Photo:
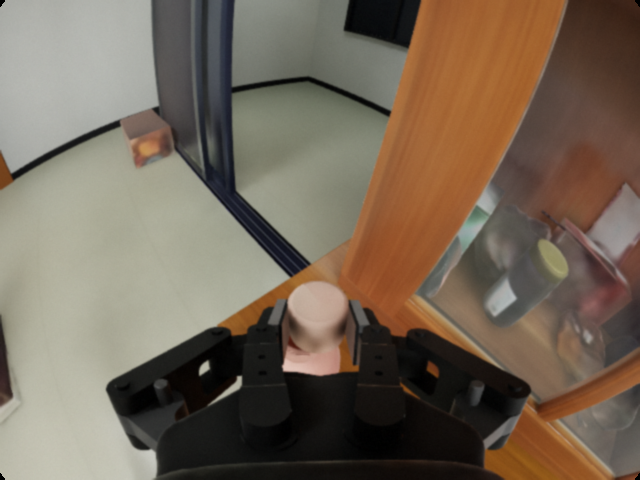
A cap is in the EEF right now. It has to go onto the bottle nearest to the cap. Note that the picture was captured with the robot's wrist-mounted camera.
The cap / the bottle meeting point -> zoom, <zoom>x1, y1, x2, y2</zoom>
<zoom>270, 290, 390, 410</zoom>
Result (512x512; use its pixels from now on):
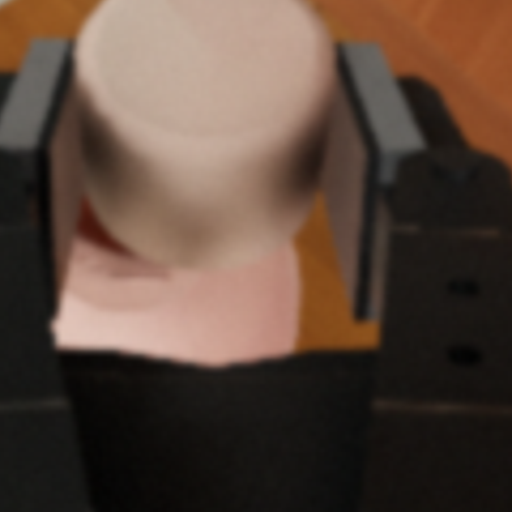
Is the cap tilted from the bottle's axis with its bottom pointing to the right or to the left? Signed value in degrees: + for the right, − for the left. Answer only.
8
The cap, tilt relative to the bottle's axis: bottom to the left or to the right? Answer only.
Right
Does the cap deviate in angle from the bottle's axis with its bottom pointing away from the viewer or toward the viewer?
Toward
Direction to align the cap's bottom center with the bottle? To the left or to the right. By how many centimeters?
Left, 0.92 cm
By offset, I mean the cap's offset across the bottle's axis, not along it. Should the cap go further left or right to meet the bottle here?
left
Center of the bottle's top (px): [135, 174]
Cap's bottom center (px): [202, 168]
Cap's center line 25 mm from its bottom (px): [205, 60]
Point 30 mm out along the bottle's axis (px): [154, 85]
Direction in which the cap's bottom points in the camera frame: [-0.03, 0.79, 0.61]
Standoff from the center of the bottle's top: 1.05 cm
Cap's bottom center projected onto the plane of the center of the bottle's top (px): [193, 195]
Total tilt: 12°
